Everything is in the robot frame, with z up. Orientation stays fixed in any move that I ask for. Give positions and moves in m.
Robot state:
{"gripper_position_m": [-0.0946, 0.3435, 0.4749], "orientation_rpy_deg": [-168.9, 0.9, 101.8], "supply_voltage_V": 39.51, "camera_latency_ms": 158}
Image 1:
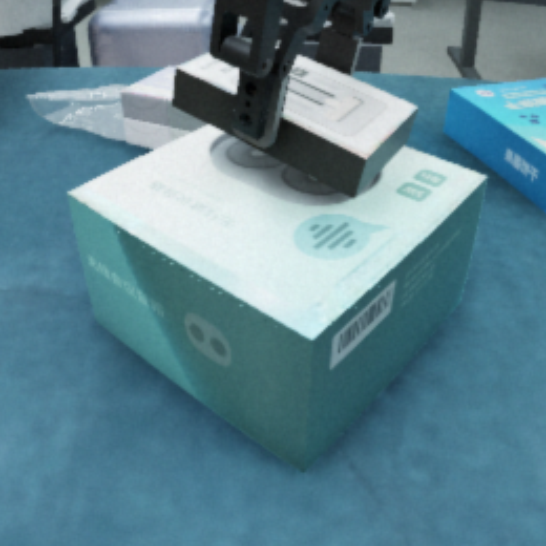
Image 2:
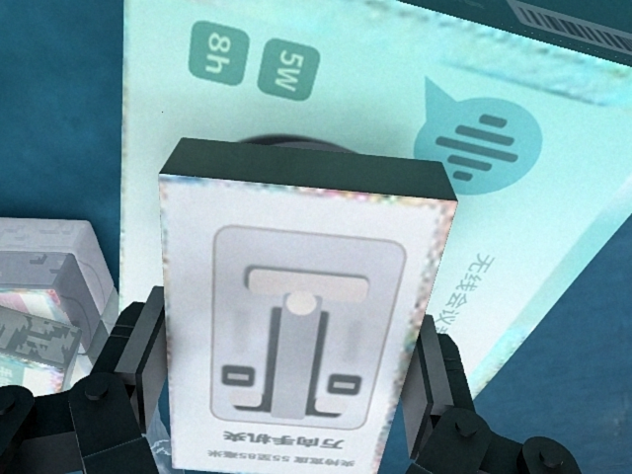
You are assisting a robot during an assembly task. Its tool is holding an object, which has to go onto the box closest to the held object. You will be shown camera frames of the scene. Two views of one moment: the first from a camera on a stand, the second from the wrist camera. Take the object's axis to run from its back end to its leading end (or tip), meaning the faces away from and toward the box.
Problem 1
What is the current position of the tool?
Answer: [-0.0946, 0.3435, 0.4749]

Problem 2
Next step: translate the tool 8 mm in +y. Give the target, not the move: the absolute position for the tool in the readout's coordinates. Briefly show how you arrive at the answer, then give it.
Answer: Now at [-0.0946, 0.3435, 0.4749]
Move by [0.0000, 0.0080, 0.0000]
x: -0.0946 + 0.0000 = -0.0946
y: 0.3435 + 0.0080 = 0.3515
z: 0.4749 + 0.0000 = 0.4749
Final answer: [-0.0946, 0.3515, 0.4749]
